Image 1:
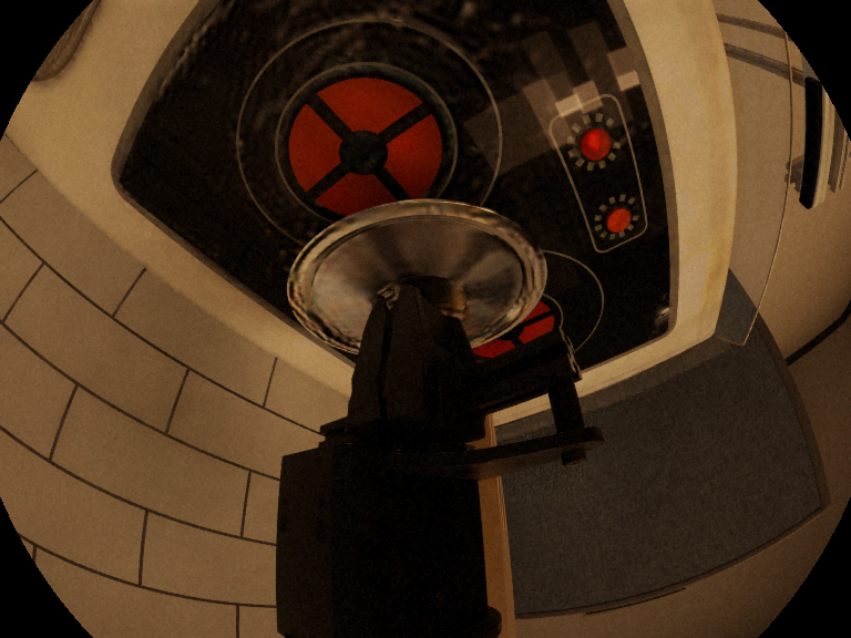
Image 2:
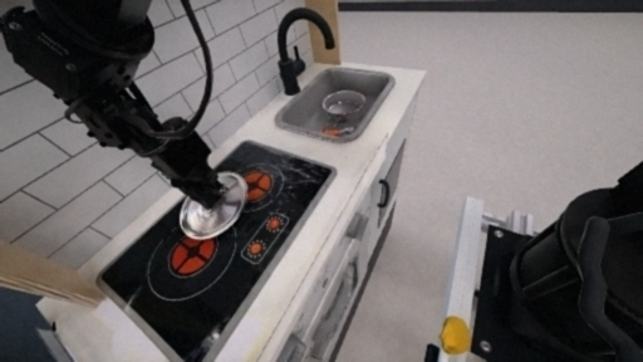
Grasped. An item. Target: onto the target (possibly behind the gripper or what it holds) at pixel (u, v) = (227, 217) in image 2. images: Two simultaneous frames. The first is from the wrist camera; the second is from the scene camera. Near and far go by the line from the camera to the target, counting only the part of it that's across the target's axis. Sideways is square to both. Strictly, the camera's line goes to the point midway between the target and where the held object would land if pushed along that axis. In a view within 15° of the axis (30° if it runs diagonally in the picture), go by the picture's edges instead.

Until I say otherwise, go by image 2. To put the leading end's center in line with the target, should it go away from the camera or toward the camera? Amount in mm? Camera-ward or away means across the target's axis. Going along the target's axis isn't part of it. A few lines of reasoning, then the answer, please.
Image 2: leading end at [214, 203], target at [227, 217]
Image 1: leading end at [419, 299], target at [464, 258]
Let g be the gap along the axis, d the offset away from image 2's camera, and s the offset to the right in image 2
s ≈ -1.2 mm
In image 2 it looks 25.3 mm out along the axis: 0.67 g + 0.74 d = 25.3
In image 1 it looks -20.4 mm across the axis (right is positive): -0.99 d - 0.11 s = -20.4
Solving: g = 14.9 mm, d = 20.7 mm
Answer: toward, 20.7 mm

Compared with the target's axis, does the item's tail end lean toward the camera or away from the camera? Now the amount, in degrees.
0 degrees

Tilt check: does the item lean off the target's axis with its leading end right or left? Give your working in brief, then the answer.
Leading end at [214, 203]
10 mm back along its center line: [210, 200]
If it were straight, that would be at [211, 199]
The difference has a component of 1.4 px left
At about 0.83 px/mm, that's 1.4 / 0.83 = 1.7 mm
Its tail end leans asin(1.7 / 10) = 10° that way, so its leading end points right
Answer: right

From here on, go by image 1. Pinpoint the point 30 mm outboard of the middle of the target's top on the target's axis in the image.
[475, 313]

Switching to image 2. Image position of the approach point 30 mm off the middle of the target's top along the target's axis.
[217, 205]

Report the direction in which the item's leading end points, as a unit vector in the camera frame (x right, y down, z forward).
[0.25, 0.52, 0.81]

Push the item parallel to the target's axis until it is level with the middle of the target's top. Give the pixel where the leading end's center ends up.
[220, 209]

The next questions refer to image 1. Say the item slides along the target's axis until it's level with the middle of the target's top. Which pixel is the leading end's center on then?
[418, 273]
